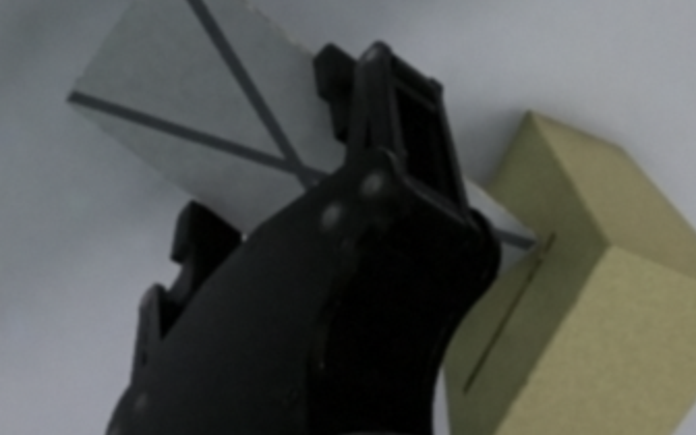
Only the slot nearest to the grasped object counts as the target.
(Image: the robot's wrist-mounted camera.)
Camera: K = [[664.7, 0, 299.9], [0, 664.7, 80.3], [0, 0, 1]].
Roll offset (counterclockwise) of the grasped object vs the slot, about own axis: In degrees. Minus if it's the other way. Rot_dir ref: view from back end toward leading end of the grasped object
-4.6

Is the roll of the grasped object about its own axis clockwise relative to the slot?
Yes

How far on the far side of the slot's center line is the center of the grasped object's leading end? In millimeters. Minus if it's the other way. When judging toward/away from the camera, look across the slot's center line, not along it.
5

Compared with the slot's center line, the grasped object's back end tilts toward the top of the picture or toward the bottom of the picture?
Up

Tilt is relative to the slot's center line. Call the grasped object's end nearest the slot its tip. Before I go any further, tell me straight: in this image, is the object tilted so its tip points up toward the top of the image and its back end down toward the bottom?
No

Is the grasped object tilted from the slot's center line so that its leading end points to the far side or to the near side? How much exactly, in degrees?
11.9° to the far side
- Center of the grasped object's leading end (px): (470, 298)
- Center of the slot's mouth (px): (507, 316)
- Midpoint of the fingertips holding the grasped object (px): (275, 149)
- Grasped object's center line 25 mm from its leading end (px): (404, 248)
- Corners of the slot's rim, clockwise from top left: (553, 230), (556, 236), (464, 396), (463, 388)
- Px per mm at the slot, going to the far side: 1.4
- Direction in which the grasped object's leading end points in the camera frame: [0.78, 0.61, 0.12]
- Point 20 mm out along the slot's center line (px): (441, 289)
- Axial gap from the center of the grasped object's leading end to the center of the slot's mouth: 10 mm
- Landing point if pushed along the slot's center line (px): (501, 312)
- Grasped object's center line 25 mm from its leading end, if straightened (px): (389, 265)
